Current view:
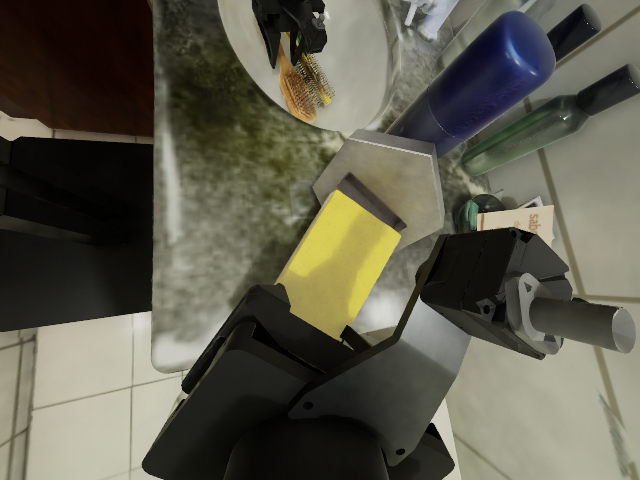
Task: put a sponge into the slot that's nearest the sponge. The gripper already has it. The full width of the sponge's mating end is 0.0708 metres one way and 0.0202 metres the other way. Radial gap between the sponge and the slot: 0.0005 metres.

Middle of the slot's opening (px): (371, 205)
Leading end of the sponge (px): (366, 213)
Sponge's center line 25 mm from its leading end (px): (351, 238)
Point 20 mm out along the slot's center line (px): (364, 218)
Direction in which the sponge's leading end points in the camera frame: [0.52, -0.85, 0.09]
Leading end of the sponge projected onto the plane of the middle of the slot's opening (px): (370, 205)

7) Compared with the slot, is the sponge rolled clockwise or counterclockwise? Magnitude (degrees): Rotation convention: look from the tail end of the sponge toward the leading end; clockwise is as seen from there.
2° clockwise

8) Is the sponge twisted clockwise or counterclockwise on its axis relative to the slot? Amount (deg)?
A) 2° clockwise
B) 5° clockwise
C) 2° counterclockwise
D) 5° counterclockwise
A

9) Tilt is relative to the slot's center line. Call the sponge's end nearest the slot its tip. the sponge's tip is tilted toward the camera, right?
yes

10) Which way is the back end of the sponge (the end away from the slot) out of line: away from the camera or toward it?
Away from the camera
